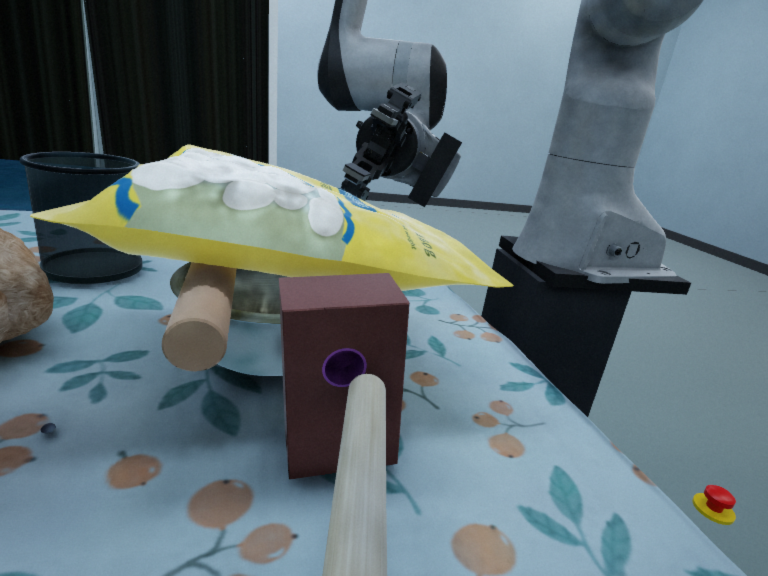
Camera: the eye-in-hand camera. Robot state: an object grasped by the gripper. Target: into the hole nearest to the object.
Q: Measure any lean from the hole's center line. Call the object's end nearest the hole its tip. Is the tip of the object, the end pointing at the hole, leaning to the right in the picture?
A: Yes

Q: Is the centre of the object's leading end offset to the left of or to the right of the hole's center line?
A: Right

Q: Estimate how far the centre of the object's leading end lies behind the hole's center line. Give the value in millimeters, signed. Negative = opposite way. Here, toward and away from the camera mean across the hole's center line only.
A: +6.1

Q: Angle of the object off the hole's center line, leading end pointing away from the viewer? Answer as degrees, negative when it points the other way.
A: +10

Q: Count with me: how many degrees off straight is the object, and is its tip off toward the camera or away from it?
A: 10 degrees, away from the camera.

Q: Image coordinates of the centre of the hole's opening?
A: (344, 368)

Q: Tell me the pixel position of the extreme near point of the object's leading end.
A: (362, 373)

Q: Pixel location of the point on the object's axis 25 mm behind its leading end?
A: (365, 420)

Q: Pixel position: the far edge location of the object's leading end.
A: (371, 405)

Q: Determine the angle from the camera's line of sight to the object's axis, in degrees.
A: 29

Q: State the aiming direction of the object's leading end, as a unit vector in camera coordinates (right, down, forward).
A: [0.00, -0.29, 0.96]

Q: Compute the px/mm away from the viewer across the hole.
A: 1.8

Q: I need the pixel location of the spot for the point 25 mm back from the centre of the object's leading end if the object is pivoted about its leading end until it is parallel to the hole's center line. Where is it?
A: (379, 425)

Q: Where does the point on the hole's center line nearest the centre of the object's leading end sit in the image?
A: (349, 384)

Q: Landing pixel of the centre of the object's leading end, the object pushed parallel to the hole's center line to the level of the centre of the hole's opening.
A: (361, 373)
